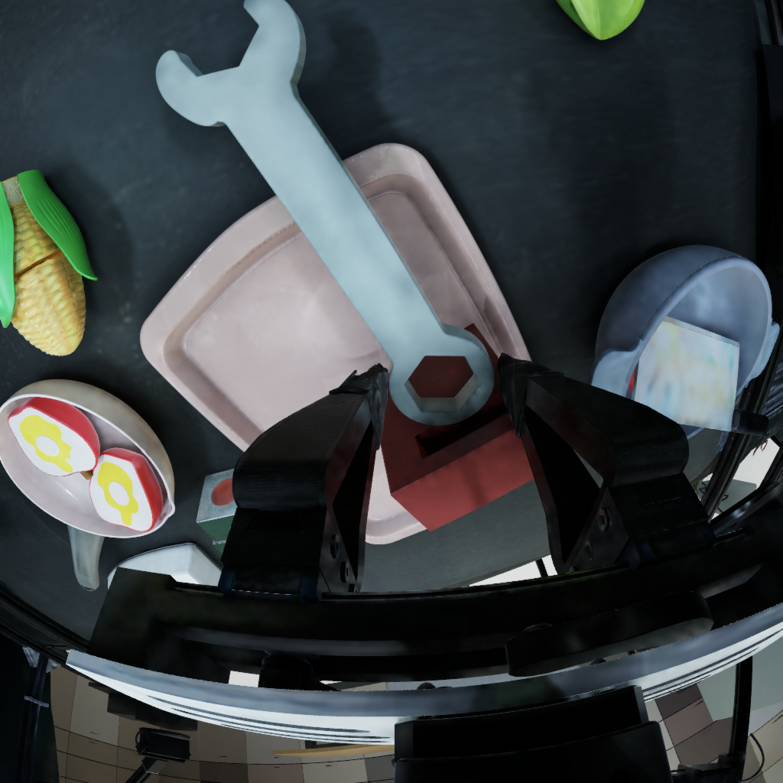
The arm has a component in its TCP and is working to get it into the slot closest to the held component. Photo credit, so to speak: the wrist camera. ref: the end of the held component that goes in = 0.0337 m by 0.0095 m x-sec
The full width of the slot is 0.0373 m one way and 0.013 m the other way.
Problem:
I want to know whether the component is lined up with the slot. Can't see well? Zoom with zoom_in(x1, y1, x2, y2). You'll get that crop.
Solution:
zoom_in(180, 20, 650, 490)
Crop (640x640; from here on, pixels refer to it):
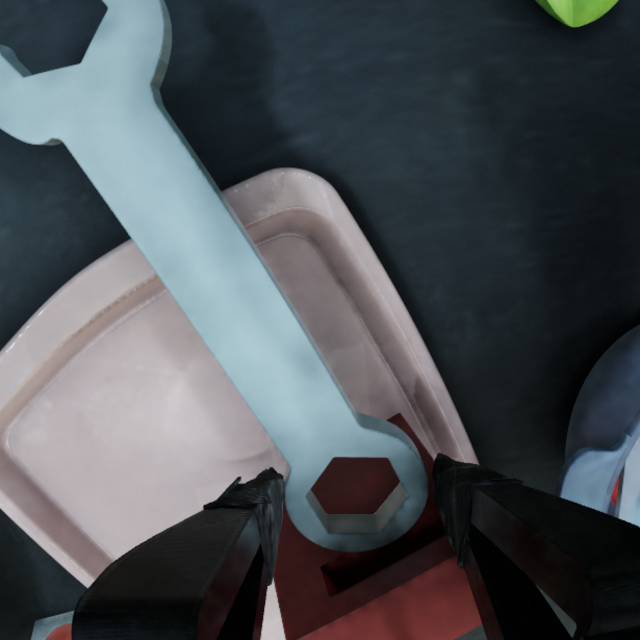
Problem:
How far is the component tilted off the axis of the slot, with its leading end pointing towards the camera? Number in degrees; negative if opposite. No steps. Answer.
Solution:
5.8
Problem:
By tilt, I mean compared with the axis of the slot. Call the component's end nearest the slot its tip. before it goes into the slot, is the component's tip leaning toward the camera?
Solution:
yes
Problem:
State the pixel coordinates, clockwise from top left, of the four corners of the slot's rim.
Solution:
[320, 566], [432, 503], [449, 532], [329, 598]
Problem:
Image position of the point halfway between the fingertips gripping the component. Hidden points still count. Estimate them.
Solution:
[354, 474]
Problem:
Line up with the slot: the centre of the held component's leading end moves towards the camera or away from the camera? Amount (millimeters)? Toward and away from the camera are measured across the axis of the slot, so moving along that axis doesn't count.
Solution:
4.0 mm towards
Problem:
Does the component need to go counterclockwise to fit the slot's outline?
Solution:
Yes
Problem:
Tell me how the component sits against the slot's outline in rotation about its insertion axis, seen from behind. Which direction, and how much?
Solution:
Clockwise, 6.4 degrees
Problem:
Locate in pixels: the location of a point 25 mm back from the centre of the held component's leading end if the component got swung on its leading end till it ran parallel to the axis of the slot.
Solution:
[346, 474]
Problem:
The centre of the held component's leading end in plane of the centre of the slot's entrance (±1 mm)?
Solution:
yes
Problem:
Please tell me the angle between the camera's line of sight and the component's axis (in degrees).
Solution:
52.5
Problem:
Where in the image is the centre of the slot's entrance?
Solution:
[382, 550]
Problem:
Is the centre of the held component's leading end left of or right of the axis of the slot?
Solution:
right
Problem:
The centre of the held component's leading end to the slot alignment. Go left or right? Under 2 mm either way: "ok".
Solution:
left
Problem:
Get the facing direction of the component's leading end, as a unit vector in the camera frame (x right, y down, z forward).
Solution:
[0.51, 0.71, 0.49]
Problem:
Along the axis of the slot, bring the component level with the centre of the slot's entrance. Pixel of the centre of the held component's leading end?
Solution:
[386, 536]
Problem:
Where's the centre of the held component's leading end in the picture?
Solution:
[385, 534]
